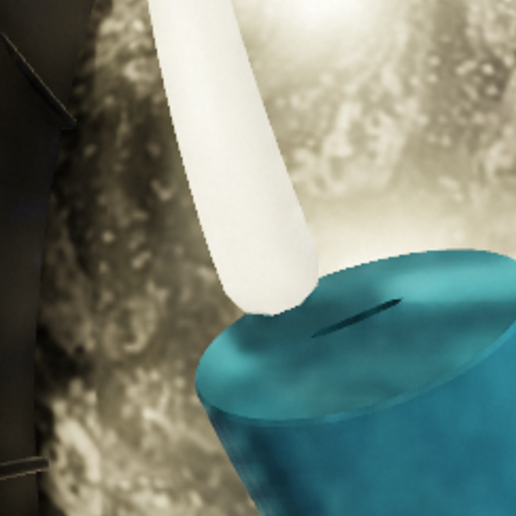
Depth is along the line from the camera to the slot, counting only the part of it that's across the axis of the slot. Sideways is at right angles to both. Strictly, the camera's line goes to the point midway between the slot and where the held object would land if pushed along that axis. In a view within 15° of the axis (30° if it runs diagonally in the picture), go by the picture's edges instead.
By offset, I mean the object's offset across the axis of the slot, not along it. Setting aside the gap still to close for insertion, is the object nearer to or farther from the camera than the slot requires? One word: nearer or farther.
nearer
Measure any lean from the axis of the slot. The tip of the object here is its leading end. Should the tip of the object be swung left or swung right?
It should be swung left.
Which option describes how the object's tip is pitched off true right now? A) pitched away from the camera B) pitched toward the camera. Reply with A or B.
B
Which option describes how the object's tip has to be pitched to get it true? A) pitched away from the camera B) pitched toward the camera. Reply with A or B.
A
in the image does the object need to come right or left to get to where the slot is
right
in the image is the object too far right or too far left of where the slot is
too far left
